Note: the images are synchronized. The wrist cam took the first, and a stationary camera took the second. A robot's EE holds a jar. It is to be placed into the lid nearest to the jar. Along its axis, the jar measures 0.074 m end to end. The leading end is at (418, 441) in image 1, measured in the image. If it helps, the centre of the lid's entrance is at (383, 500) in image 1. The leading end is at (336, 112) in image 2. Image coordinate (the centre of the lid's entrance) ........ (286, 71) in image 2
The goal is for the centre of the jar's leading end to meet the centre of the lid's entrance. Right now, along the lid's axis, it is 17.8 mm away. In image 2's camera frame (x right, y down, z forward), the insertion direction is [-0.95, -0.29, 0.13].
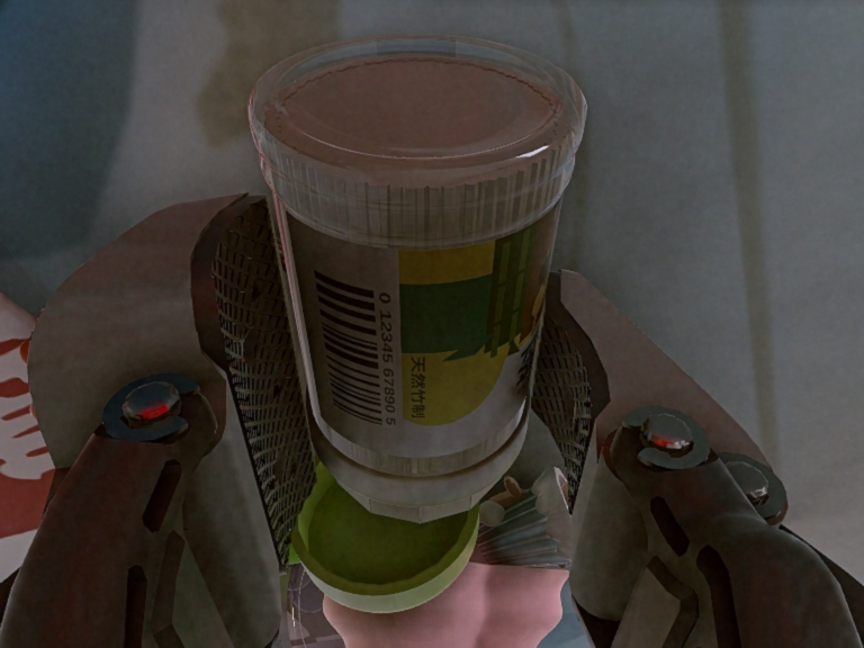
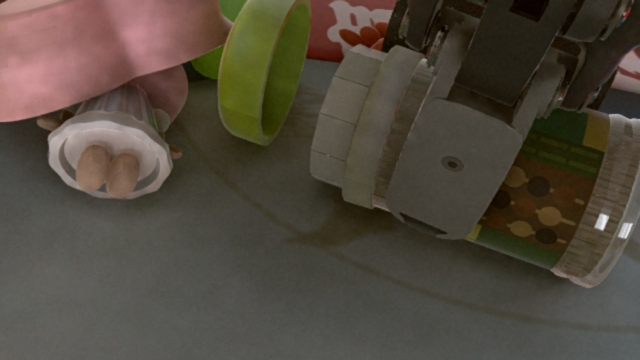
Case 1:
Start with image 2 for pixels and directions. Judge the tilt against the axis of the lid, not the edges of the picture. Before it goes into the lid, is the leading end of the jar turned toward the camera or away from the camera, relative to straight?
away
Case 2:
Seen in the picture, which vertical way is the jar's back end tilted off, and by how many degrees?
Down, 2°
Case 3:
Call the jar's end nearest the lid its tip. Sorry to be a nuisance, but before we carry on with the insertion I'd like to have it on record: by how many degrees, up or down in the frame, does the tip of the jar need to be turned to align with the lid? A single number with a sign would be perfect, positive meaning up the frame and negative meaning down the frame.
-2°
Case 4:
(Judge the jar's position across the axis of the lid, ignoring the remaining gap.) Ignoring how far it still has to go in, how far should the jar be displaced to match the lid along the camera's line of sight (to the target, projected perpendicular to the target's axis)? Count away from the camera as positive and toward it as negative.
+7 mm
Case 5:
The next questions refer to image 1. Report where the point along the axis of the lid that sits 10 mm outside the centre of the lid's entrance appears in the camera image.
(377, 474)
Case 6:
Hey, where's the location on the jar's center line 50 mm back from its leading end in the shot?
(418, 243)
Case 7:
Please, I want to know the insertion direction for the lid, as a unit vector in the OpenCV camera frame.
[0.07, 0.74, 0.67]
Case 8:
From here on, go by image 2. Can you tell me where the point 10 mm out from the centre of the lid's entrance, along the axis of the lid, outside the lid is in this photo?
(320, 81)
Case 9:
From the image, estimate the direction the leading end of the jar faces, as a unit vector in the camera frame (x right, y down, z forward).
[-0.92, -0.33, 0.20]
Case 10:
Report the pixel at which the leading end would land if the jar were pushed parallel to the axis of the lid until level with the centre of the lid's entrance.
(274, 94)
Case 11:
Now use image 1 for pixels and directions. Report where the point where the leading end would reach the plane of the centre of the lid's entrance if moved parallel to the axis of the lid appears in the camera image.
(424, 488)
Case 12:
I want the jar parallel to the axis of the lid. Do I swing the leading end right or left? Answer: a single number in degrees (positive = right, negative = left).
5
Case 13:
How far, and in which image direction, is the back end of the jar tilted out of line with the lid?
5° to the right
